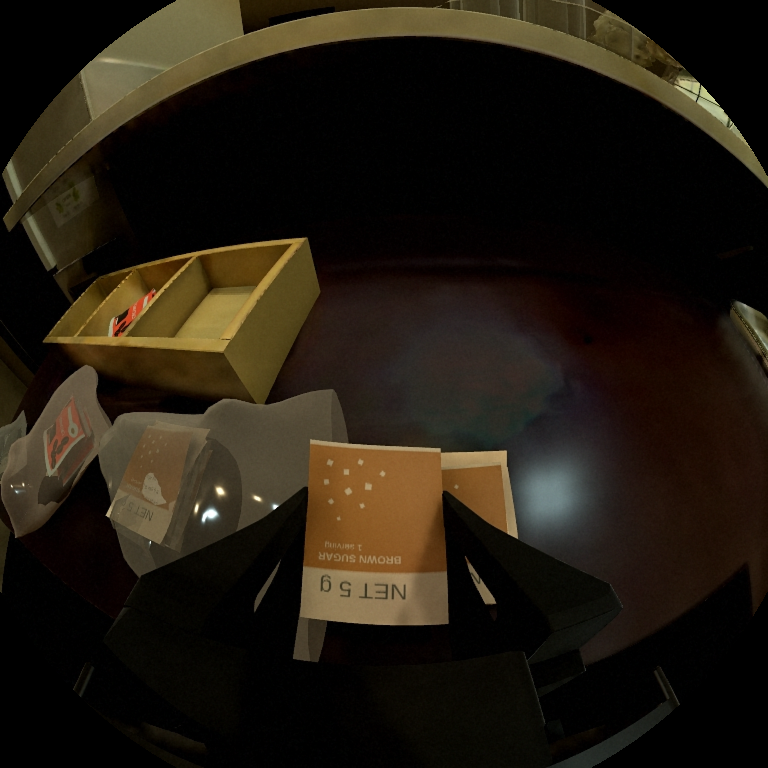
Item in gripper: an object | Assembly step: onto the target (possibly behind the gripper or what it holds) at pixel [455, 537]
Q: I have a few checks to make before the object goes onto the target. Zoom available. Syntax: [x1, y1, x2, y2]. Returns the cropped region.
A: [170, 330, 590, 750]
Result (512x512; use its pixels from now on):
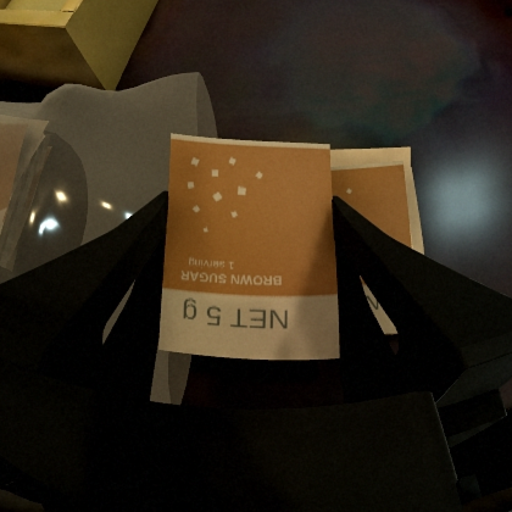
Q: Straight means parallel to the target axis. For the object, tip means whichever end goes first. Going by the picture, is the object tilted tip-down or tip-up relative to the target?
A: tip-up
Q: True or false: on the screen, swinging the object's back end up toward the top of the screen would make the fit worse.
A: False
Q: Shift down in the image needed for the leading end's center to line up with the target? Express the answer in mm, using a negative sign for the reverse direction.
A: -0.4
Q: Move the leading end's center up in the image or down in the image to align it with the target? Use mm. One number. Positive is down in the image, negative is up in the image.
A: -0.4
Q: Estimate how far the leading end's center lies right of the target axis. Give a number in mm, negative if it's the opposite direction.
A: -28.7
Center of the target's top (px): (348, 253)
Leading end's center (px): (260, 249)
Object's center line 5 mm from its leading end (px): (261, 247)
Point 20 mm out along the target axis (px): (358, 243)
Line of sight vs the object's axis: 5°
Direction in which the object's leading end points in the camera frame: [-0.02, 0.56, 0.83]
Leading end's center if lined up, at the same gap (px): (360, 242)
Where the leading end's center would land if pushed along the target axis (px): (265, 258)
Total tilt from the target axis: 6°
